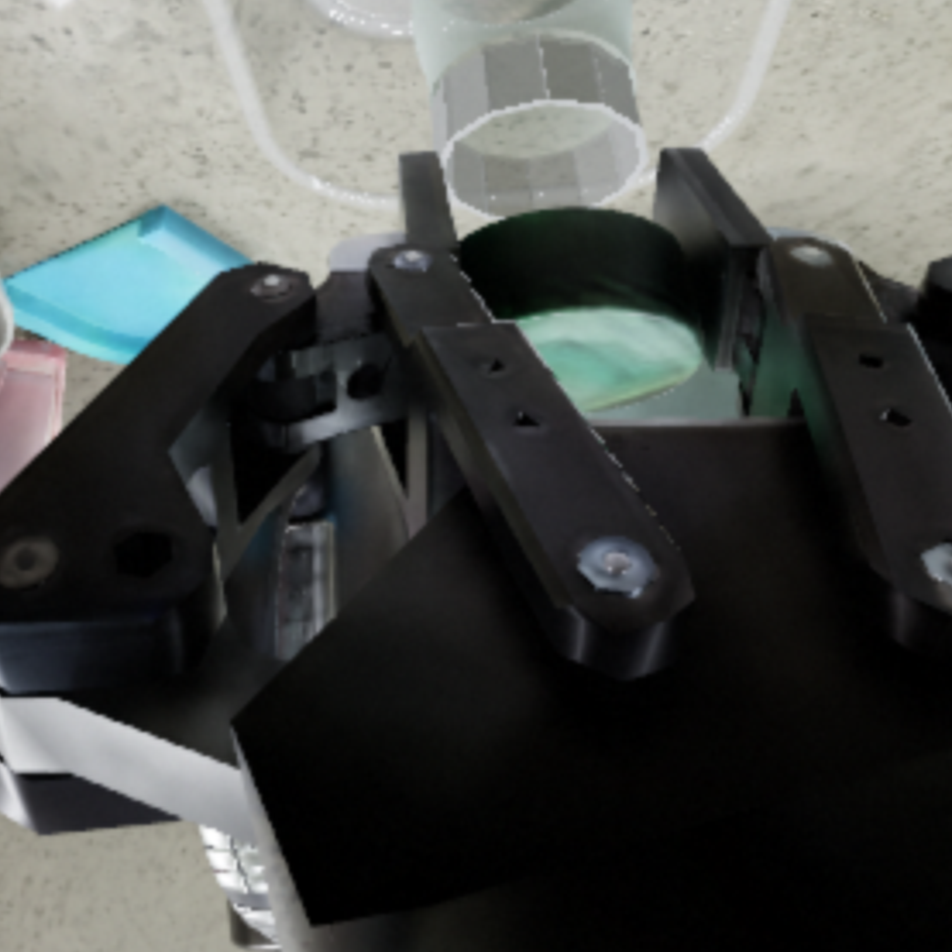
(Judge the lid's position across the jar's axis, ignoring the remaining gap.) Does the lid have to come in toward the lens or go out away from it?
in
